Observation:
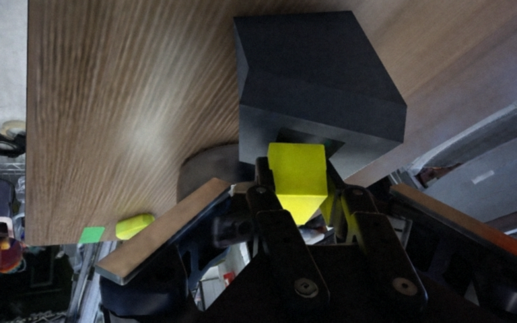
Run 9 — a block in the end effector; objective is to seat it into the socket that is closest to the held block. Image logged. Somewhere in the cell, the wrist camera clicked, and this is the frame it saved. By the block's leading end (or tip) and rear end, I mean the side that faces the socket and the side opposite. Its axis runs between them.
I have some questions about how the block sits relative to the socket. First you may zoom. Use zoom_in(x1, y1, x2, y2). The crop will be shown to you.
zoom_in(200, 80, 380, 260)
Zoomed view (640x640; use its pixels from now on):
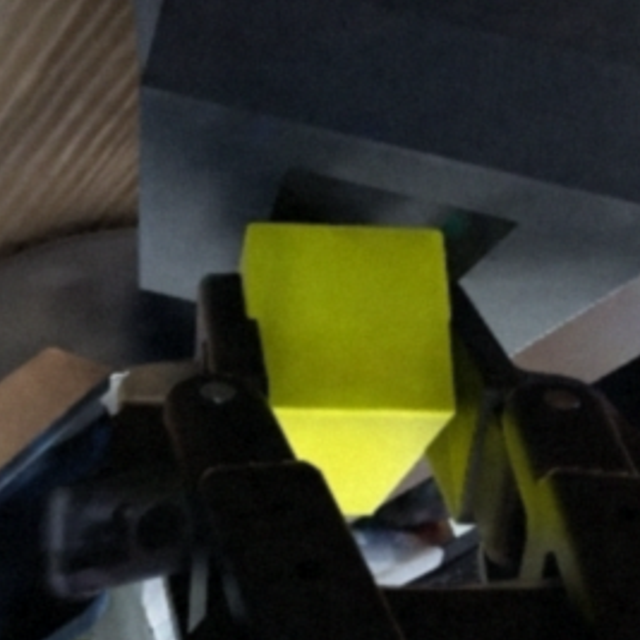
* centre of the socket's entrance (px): (360, 258)
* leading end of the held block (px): (315, 306)
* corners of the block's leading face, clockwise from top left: (247, 219), (443, 225), (365, 370), (218, 367)
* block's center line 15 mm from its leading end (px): (318, 388)
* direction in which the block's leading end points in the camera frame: [0.00, -0.90, 0.43]
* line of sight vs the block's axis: 66°
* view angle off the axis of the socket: 71°
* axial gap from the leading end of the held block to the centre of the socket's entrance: 9.9 mm
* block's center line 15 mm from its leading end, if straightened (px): (297, 390)
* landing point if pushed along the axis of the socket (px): (326, 252)
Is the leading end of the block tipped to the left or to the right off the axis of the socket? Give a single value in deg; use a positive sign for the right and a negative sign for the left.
-13
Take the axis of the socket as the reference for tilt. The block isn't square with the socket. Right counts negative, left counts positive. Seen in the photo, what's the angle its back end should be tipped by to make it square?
13°
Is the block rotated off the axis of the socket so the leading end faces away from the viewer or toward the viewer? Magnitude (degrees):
9° away
